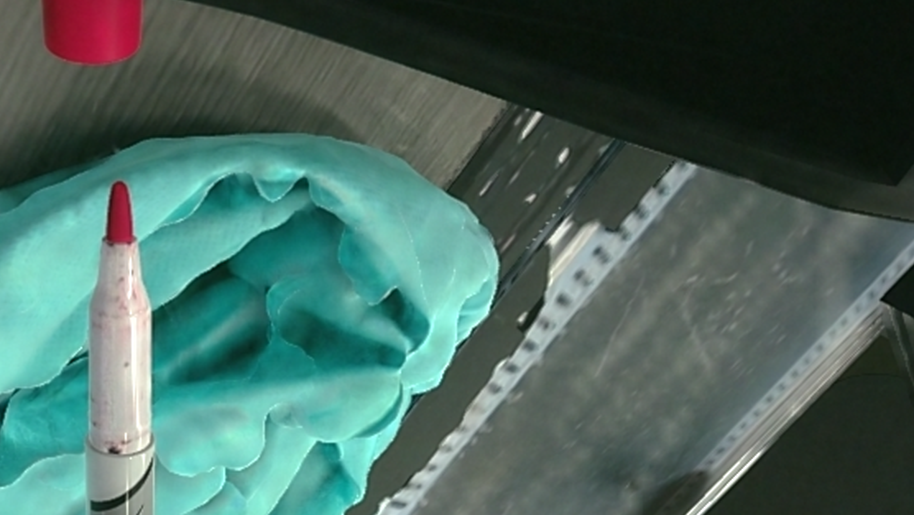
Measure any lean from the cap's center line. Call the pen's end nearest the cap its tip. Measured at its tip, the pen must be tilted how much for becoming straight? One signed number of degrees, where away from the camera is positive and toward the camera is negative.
-15.2°

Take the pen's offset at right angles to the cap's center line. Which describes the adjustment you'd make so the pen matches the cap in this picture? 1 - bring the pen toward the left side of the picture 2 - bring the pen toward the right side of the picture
1

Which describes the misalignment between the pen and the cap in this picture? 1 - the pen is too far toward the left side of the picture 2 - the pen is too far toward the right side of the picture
2

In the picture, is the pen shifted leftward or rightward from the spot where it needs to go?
It's shifted rightward.

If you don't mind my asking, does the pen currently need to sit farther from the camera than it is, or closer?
farther

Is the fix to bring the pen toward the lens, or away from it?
Away from the lens, 4.3 mm.
